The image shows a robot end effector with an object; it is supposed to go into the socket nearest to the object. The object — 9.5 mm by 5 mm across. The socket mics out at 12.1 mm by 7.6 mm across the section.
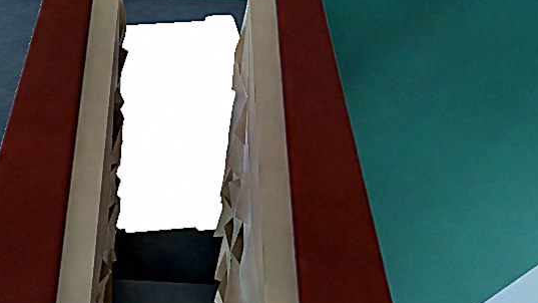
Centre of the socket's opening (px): x=157, y=250
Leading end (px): x=165, y=214
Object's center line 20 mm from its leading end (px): x=180, y=40
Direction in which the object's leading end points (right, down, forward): [-0.06, 0.76, 0.65]

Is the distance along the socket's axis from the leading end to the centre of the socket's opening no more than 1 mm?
Yes
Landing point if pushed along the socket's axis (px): x=165, y=216

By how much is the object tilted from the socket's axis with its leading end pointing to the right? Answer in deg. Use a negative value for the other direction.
-1

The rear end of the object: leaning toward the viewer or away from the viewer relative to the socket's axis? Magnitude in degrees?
Toward, 4°

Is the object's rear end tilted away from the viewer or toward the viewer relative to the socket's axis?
Toward

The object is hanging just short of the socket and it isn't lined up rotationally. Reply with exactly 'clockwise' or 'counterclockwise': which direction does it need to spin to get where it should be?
clockwise

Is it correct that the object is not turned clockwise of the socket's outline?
Yes

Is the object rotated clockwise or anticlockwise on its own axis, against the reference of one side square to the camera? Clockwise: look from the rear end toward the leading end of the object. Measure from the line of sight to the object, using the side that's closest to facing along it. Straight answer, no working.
Anticlockwise

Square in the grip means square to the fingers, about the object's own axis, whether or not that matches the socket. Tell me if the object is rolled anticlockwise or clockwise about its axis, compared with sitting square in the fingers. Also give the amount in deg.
Anticlockwise, 11°

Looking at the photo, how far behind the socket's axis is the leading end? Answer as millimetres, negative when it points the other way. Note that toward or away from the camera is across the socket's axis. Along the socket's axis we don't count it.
4.4

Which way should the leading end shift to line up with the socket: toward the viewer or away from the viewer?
Toward
